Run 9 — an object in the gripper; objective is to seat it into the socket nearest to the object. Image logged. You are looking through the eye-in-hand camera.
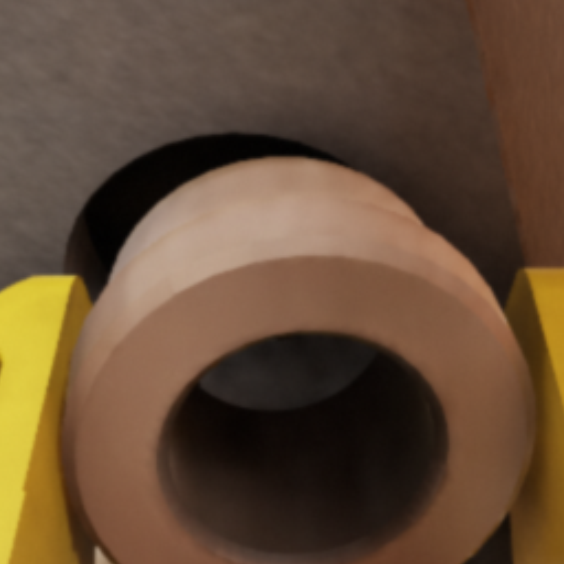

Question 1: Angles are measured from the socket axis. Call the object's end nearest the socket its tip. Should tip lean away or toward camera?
toward
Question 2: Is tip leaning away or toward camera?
away
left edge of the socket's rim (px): [62, 280]
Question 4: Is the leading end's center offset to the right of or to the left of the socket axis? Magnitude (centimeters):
0.3 cm right
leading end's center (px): [276, 310]
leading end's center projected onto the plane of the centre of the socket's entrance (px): [278, 268]
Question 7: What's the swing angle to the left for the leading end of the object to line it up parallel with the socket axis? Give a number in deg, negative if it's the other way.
-6
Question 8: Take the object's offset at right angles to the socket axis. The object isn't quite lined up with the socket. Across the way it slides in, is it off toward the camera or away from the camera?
toward
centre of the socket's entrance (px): [241, 290]
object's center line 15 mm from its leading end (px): [294, 405]
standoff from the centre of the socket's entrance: 0.6 cm
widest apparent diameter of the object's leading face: 342 px
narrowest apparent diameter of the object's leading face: 297 px
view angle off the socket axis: 36 deg
